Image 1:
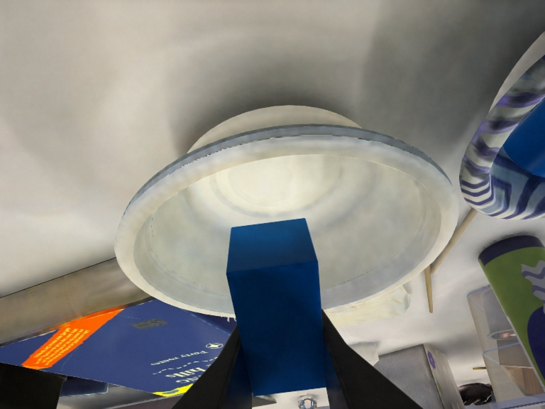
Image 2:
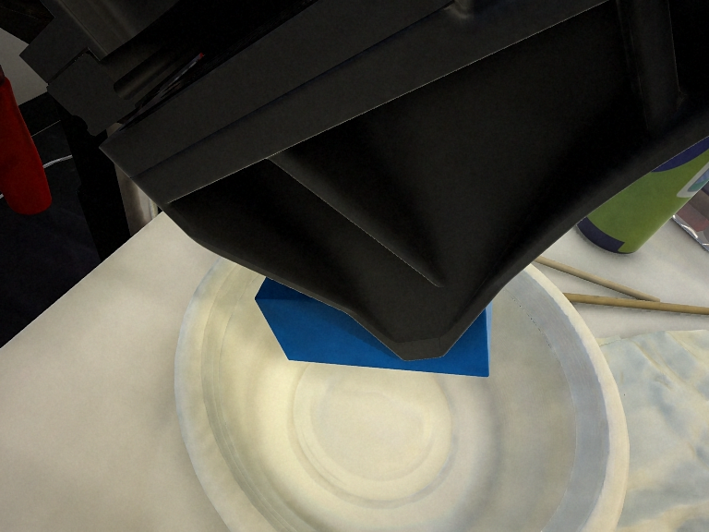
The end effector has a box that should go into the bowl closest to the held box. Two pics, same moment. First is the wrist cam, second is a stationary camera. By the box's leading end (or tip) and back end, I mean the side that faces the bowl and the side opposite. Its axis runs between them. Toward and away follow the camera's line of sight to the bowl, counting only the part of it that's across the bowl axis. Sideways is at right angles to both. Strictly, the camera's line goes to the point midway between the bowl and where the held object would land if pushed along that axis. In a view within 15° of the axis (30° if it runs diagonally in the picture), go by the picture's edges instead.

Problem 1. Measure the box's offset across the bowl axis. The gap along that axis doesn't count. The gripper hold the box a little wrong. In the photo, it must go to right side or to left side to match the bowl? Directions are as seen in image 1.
Right side

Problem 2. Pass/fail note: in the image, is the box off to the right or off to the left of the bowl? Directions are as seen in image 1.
Off to the left

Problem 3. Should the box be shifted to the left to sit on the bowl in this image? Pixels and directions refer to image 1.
No

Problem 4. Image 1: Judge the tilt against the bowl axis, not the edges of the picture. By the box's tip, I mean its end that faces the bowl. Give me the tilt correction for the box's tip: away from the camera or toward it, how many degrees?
Toward the camera, 26°

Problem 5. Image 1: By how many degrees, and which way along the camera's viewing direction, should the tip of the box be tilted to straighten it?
26° toward the camera

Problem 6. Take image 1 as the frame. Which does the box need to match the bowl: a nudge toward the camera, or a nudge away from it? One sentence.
It needs a nudge away from the camera.
